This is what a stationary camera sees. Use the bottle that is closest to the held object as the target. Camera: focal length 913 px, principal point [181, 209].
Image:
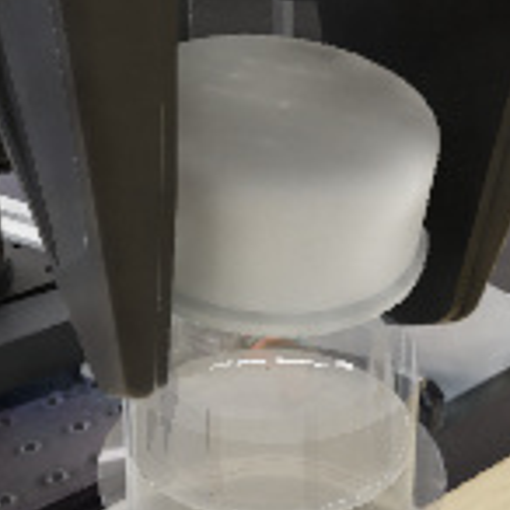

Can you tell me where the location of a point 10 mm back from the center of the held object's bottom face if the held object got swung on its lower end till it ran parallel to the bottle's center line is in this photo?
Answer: [257, 114]
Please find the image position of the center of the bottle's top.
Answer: [268, 348]
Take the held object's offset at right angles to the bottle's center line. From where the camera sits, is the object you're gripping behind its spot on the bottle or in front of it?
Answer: Behind
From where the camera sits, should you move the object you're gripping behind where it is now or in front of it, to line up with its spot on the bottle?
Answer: In front
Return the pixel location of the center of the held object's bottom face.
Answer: [258, 224]
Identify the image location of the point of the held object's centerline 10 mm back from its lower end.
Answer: [271, 125]
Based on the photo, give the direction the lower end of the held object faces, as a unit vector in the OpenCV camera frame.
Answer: [-0.06, 0.81, 0.58]
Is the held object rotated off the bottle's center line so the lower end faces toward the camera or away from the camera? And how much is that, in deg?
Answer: Away, 13°
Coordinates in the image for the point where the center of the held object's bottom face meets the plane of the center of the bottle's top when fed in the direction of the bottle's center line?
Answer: [258, 314]
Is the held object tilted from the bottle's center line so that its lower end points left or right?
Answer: Left
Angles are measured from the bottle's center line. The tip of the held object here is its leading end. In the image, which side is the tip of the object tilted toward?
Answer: Left
